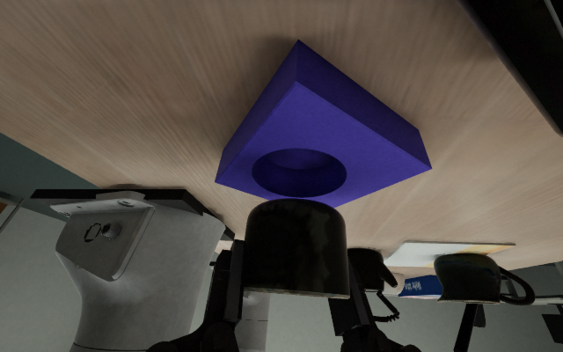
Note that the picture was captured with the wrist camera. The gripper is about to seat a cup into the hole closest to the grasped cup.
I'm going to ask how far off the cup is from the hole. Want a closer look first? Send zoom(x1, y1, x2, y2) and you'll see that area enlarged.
zoom(170, 80, 420, 330)
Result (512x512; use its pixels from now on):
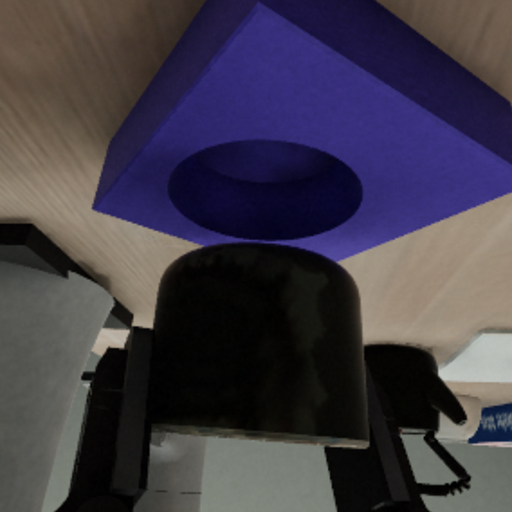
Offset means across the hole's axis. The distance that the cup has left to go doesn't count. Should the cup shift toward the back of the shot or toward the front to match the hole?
Toward the front
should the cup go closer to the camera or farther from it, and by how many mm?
closer to the camera, 4 mm
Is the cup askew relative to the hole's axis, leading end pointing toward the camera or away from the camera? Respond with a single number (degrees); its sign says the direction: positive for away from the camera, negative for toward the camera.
-2
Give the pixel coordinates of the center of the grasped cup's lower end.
(258, 273)
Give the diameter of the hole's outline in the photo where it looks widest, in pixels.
195
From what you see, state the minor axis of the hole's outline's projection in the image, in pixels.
101
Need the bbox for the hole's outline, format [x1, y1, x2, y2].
[168, 140, 363, 240]
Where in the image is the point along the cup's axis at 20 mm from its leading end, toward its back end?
(256, 341)
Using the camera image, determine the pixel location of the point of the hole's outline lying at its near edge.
(265, 139)
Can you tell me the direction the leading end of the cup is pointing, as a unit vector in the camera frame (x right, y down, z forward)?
[0.07, -0.87, 0.48]
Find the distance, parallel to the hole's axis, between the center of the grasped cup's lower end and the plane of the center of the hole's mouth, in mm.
23 mm
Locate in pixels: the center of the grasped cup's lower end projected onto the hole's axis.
(261, 267)
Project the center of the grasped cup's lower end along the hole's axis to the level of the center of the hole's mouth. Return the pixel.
(261, 206)
